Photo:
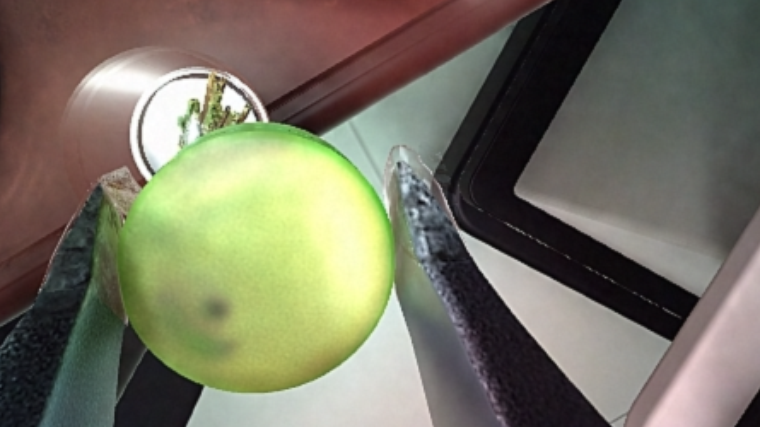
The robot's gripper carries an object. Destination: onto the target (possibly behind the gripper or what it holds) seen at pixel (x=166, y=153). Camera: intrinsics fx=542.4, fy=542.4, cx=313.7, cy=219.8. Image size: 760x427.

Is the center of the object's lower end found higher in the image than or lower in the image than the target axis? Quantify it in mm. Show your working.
Leading end at x=260, y=242, target at x=166, y=153
Gap along the axis ≈ 10.5 mm
Pushed straight on, it lands at x=259, y=231
Its miss has a component of 79.9 px toward the bottom of the picture
Scale that way ≈ 4.46 px/mm
Offset = 79.9 / 4.46 = 17.9 mm
Final answer: lower, 17.9 mm

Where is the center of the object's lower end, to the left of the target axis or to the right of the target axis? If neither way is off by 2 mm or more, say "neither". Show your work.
Leading end at x=260, y=242, target at x=166, y=153
Gap along the axis ≈ 10.5 mm
Pushed straight on, it lands at x=259, y=231
Its miss has a component of 90.2 px to the right
Scale that way ≈ 4.56 px/mm
Offset = 90.2 / 4.56 = 19.8 mm
Final answer: right

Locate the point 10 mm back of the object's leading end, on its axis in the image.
x=261, y=258

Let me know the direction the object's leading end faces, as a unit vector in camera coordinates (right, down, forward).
[-0.12, -0.26, 0.96]

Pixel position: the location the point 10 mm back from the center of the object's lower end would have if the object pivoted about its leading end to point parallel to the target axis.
x=261, y=255
